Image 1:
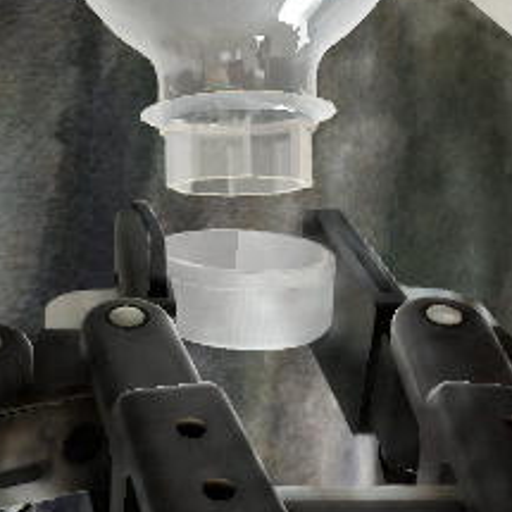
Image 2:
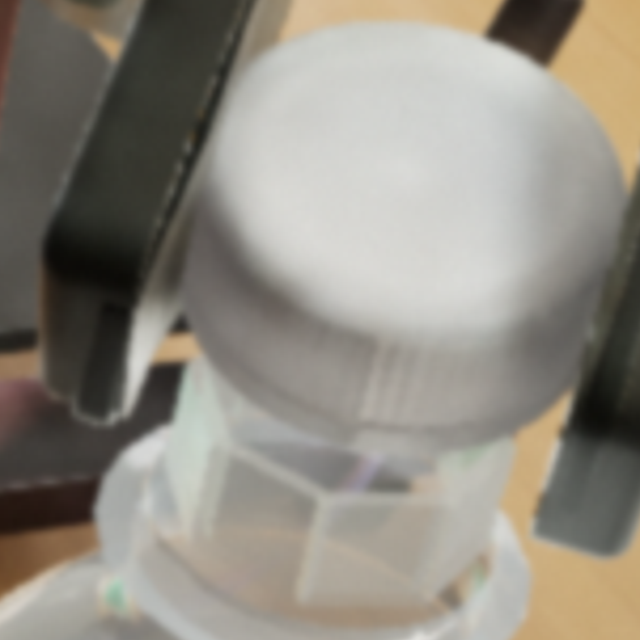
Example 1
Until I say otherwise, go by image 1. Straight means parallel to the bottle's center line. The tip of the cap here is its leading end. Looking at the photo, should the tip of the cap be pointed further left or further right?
It should be pointed further left.
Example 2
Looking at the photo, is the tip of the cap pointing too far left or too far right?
It's pointing too far right.
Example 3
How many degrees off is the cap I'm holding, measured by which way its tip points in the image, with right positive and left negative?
4°
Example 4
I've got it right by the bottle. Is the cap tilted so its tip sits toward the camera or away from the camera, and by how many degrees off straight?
Tip toward the camera, 18°
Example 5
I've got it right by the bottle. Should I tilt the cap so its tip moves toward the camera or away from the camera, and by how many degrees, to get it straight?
Tip away from the camera, 18°
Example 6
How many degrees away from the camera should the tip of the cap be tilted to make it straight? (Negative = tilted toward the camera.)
18°
